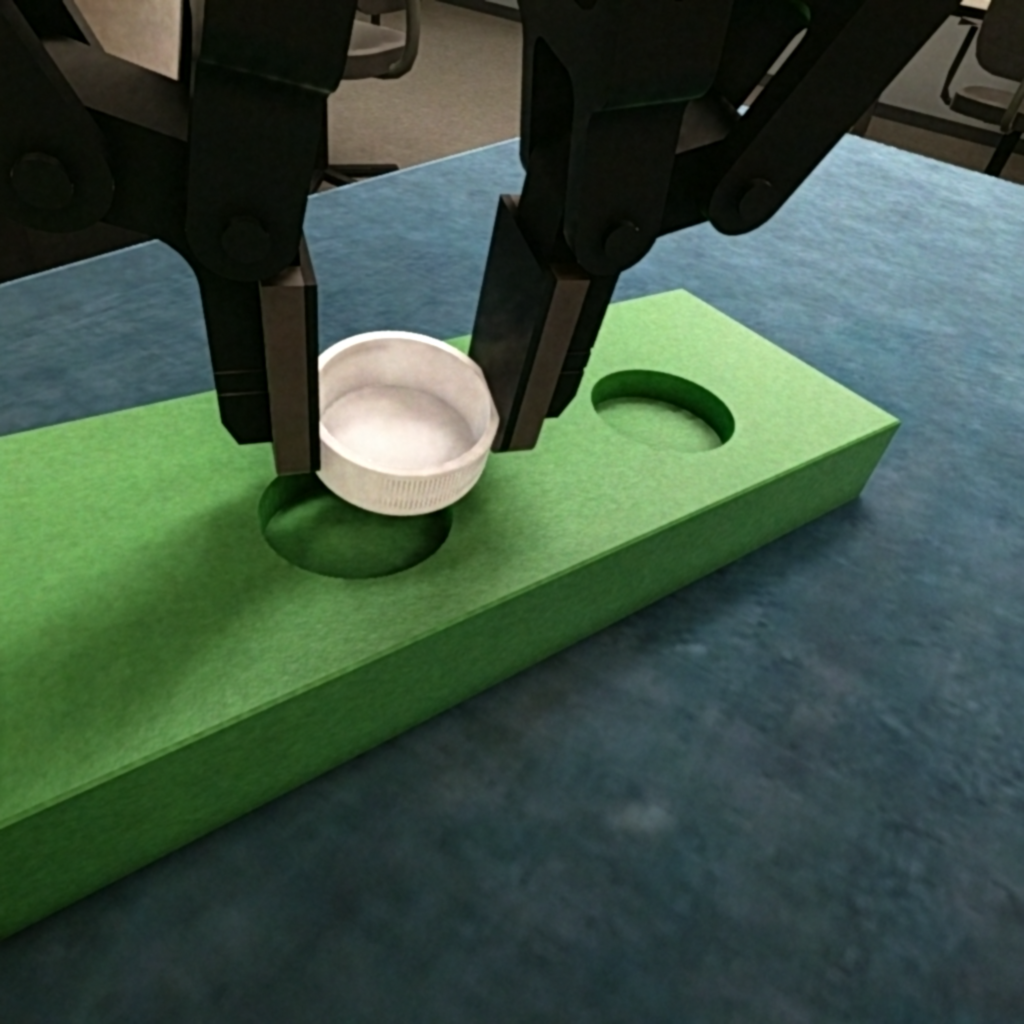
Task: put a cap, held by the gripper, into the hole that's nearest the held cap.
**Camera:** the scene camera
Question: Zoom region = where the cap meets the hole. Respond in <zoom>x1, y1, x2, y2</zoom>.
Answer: <zoom>100, 270, 550, 720</zoom>
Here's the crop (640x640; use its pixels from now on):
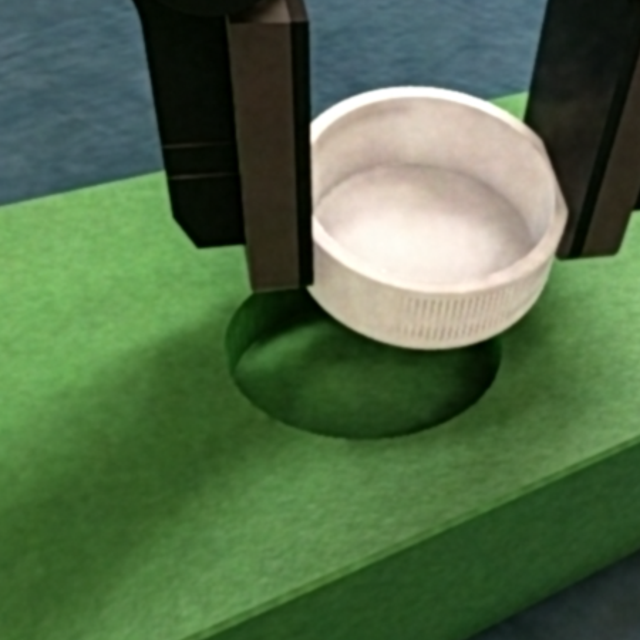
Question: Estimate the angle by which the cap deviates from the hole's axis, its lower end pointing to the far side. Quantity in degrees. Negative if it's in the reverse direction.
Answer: 13
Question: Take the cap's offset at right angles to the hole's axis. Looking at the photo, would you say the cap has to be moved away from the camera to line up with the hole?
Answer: No
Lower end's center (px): (422, 254)
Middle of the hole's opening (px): (366, 340)
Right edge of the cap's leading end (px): (542, 263)
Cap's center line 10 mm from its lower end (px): (429, 201)
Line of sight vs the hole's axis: 48°
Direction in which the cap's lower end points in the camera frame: [-0.21, 0.57, 0.79]
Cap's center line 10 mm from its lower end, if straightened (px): (425, 188)
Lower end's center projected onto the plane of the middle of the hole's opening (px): (420, 293)
